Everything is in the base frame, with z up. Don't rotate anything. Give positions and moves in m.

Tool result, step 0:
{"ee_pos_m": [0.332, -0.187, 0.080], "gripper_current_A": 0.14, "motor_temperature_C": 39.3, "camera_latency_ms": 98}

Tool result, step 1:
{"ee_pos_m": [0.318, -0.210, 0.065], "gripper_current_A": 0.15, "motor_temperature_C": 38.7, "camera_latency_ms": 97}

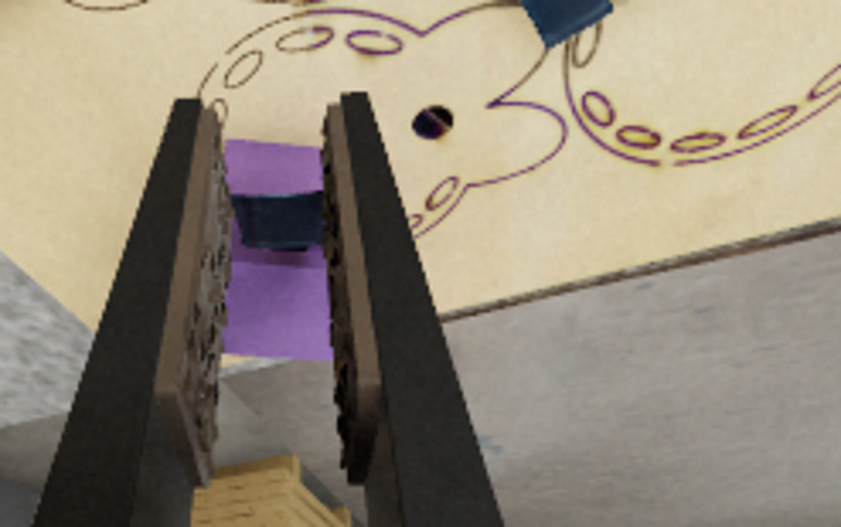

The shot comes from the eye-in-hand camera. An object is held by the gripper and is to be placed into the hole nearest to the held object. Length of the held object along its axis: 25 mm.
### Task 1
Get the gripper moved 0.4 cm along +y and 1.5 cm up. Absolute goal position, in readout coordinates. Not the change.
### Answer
[0.318, -0.206, 0.080]

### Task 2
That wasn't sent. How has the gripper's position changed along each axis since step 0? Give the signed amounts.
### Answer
[-0.014, -0.023, -0.015]

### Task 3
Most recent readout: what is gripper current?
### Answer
0.15 A
